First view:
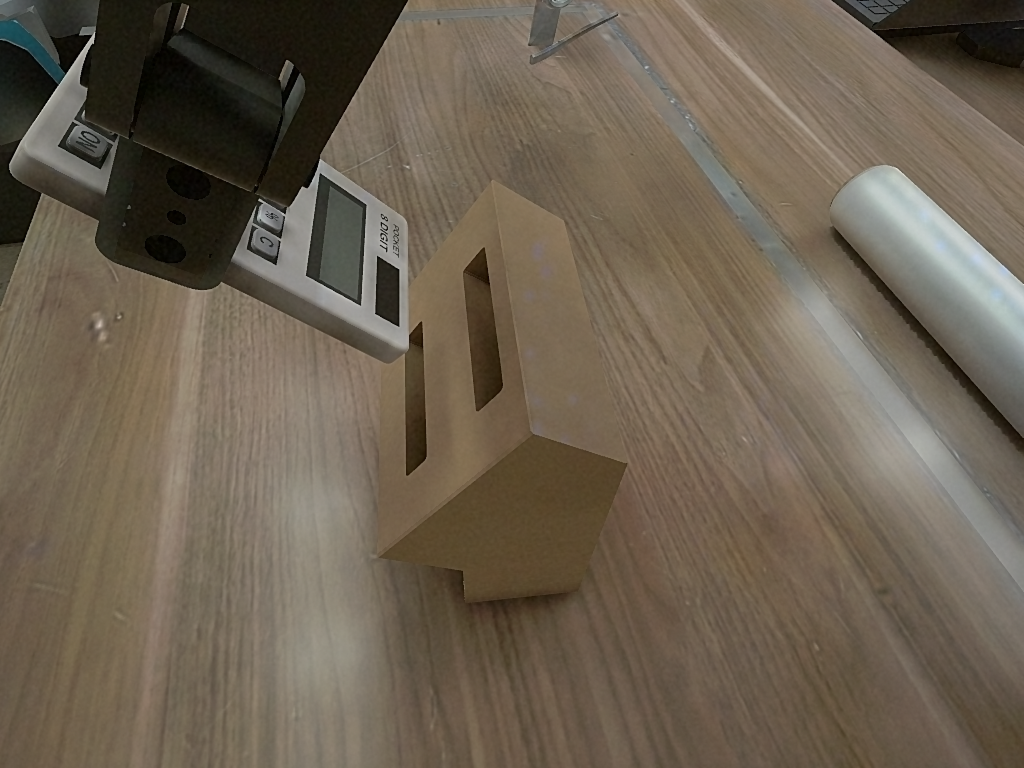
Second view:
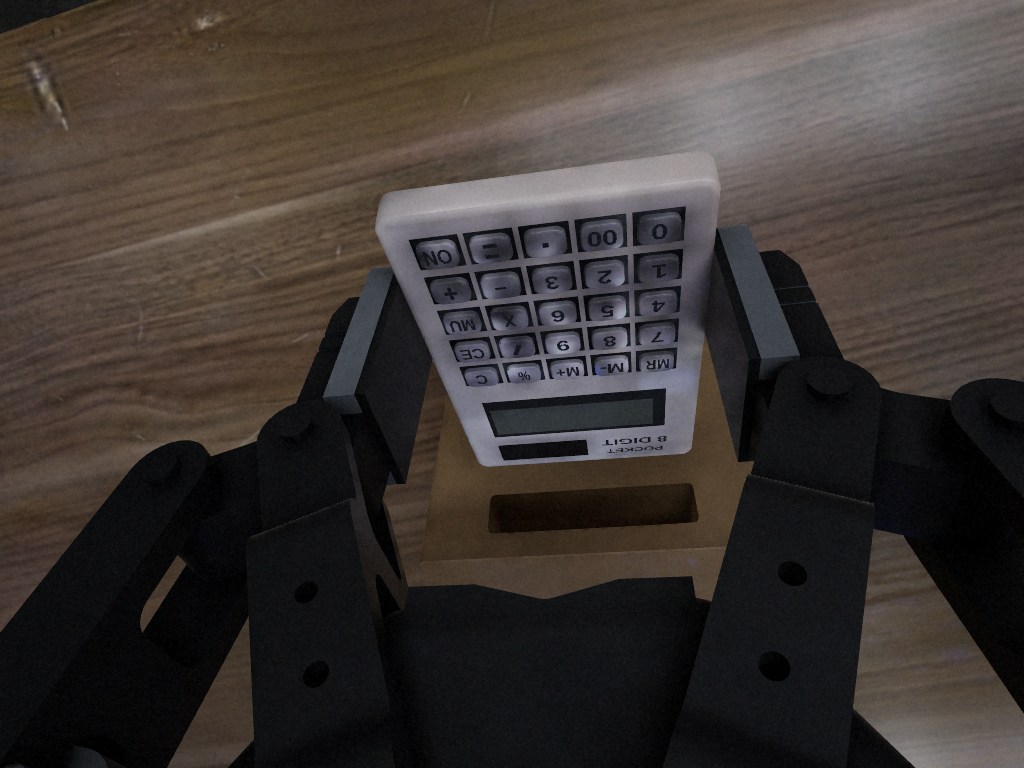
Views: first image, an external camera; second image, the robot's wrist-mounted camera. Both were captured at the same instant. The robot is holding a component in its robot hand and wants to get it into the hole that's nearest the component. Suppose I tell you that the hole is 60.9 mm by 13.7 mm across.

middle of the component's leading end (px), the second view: (582, 448)
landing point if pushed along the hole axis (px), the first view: (481, 321)
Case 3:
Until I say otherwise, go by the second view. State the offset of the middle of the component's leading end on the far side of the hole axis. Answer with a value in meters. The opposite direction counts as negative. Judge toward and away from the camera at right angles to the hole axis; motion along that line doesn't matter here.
-0.0004
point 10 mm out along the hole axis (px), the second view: (587, 488)
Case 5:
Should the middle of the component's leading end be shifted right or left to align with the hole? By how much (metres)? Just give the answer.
0.0003 m left
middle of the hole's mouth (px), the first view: (480, 323)
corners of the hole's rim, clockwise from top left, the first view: (484, 244), (503, 388), (476, 413), (462, 271)
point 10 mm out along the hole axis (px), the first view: (453, 311)
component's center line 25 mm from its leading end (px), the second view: (573, 397)
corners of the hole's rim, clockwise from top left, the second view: (490, 495), (692, 482), (699, 522), (487, 533)
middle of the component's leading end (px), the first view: (401, 288)
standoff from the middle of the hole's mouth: 0.0281 m
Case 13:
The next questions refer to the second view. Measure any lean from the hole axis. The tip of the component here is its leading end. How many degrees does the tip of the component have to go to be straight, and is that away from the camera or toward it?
10.7°, toward the camera
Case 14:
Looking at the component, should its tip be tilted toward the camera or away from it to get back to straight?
toward
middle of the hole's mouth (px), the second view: (590, 508)
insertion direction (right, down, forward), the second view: [0.17, 0.70, 0.69]
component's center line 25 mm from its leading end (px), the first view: (326, 241)
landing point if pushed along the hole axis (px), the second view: (591, 509)
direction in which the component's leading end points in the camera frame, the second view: [0.17, 0.56, 0.81]
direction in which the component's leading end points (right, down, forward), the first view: [0.67, 0.39, 0.63]
